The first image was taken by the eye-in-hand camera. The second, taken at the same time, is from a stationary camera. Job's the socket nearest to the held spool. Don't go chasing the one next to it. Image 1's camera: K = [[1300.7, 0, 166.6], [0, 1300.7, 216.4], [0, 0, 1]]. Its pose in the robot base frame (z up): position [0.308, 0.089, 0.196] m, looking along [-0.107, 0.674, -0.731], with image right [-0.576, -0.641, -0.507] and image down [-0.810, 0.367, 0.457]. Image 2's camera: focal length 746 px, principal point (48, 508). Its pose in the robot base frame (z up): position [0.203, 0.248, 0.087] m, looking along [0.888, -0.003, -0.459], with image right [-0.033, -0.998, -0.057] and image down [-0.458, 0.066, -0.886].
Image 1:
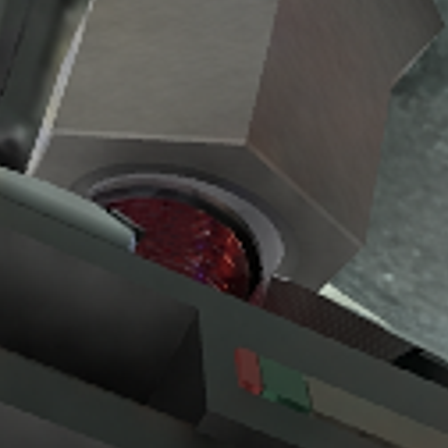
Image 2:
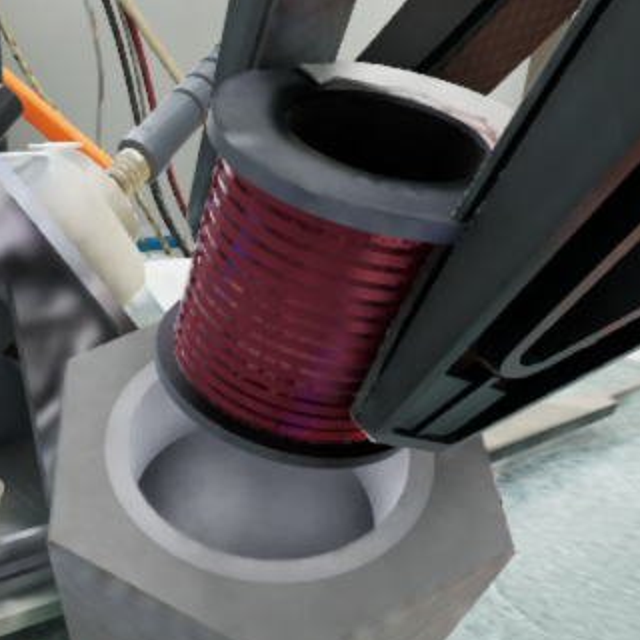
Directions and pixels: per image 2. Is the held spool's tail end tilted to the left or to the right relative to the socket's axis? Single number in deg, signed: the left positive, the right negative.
-9
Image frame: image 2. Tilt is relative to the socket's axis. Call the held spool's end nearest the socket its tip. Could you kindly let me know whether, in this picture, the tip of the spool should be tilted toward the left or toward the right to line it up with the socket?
The tip should be tilted toward the right.
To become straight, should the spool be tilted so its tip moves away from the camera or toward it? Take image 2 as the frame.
It should be tilted so its tip moves away from the camera.
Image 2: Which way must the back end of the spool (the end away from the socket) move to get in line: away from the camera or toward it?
Toward it
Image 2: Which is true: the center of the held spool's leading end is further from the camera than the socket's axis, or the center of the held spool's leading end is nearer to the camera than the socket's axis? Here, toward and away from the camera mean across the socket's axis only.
further
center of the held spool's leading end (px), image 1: (159, 255)
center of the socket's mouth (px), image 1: (179, 235)
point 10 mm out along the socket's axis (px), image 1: (165, 291)
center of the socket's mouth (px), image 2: (263, 441)
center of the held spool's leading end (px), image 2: (287, 369)
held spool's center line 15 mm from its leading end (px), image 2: (338, 248)
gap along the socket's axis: 7.1 mm
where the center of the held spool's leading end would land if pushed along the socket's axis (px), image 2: (279, 410)
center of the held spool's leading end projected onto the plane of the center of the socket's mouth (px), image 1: (170, 216)
